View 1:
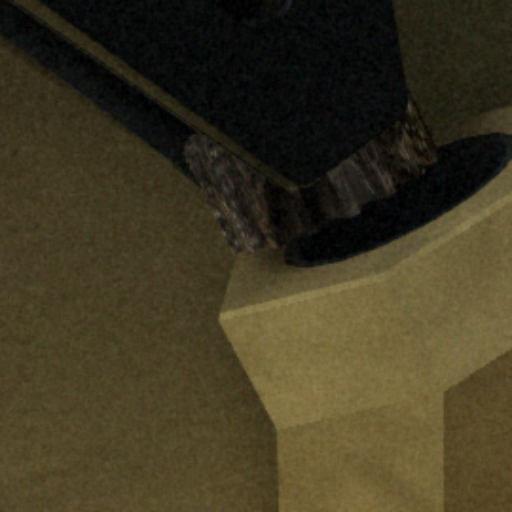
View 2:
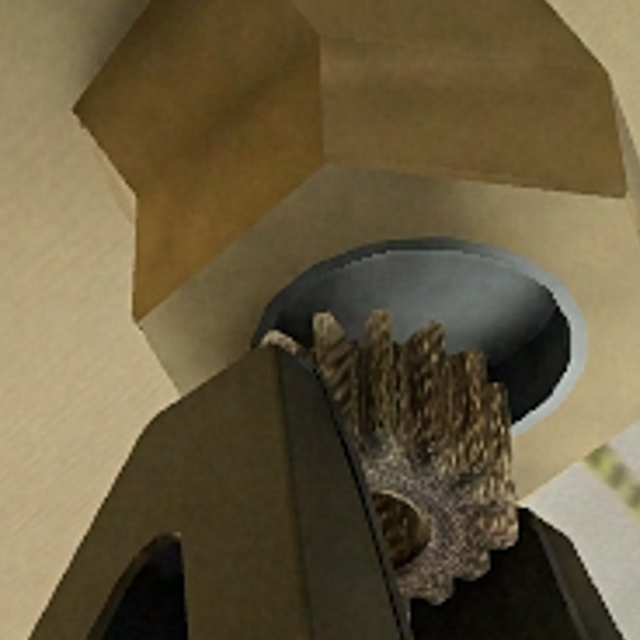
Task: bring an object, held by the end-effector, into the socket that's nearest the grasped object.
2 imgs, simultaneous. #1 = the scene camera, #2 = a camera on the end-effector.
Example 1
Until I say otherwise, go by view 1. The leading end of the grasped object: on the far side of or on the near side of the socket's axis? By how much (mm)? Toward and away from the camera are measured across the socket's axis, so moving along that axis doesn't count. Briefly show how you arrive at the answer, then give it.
View 1: leading end at (335, 202), socket at (400, 199)
View 2: leading end at (361, 417), socket at (419, 354)
Let g be the gap along the axis, d the offset away from view 1's camera, and s the offset to the right in view 1
s ≈ -5.4 mm
In view 1 it looks 2.5 mm out along the axis: 0.97 g + 0.26 d = 2.5
In view 2 it looks 4.2 mm out along the axis: 0.76 g - 0.58 d - 0.31 s = 4.2
Solving: g = 2.8 mm, d = -0.7 mm
So: 0.7 mm to the near side
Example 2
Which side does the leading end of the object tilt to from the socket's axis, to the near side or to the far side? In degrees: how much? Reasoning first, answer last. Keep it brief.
If it were straight, the object would be seen about 75° from end-on
It's seen about 80° from end-on
Its back end leans 80 - 75 = 5° to the far side, so its leading end points to the near side
So: 5 degrees to the near side
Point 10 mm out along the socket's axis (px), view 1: (351, 105)
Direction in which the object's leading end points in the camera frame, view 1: [0.42, 0.88, 0.22]
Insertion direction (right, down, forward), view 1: [0.43, 0.85, 0.30]
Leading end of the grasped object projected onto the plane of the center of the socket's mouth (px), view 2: (360, 387)
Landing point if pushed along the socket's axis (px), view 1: (349, 228)
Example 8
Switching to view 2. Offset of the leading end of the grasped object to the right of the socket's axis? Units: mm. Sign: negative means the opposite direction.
-4.4
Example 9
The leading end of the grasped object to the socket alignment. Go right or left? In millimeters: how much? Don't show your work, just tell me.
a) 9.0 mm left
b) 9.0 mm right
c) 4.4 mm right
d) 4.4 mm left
c
